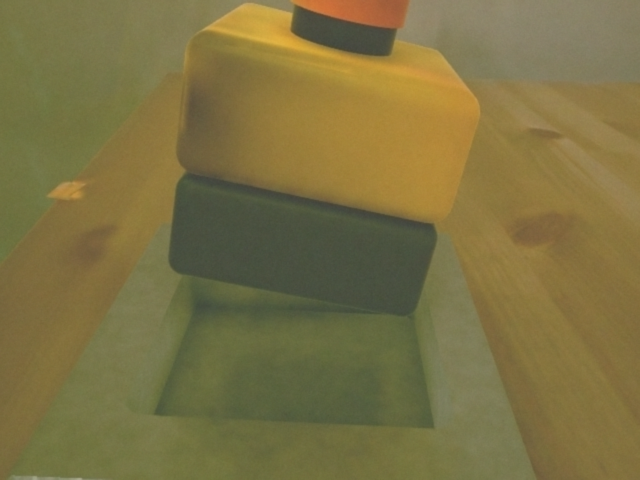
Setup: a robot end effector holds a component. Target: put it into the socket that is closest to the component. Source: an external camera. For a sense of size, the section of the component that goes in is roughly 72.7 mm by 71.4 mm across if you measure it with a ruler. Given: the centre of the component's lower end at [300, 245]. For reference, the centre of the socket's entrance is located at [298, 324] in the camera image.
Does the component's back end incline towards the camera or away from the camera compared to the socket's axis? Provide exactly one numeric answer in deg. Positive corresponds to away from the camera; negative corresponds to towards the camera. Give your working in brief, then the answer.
If it were straight, the component would be seen about 63° from end-on
It's seen about 65° from end-on
Its back end leans 65 - 63 = 2° away from the camera, so its leading end points towards the camera
So: 2

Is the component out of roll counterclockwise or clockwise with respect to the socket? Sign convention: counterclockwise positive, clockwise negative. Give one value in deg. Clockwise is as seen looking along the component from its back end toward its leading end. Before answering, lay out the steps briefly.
Across its leading end, its midline runs from [194, 225] to [404, 265]
Matched to the socket, that would run from [194, 226] to [403, 265]
So it's rolled about 1° clockwise
So: -1

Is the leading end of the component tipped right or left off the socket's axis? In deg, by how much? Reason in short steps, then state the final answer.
Leading end at [300, 245]
50 mm back along its center line: [329, 95]
If it were straight, that would be at [302, 93]
The difference has a component of 27.4 px right
At about 3.4 px/mm, that's 27.4 / 3.4 = 8.1 mm
Its back end leans asin(8.1 / 50) = 9° that way, so its leading end points left
So: Left, 9°

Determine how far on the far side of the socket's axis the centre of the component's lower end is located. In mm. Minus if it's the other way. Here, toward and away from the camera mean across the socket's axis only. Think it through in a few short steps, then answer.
Leading end at [300, 245], socket at [298, 324]
Gap along the axis ≈ 7.1 mm
Pushed straight in, it lands at [299, 264]
Its miss has a component of 59.7 px away from the camera
Scale that way ≈ 1.69 px/mm
Offset = 59.7 / 1.69 = 35.3 mm
So: 35.3
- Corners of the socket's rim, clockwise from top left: [191, 254], [419, 264], [457, 429], [118, 414]
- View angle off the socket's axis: 56°
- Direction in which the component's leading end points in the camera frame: [-0.19, 0.89, 0.41]
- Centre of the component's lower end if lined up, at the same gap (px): [298, 303]
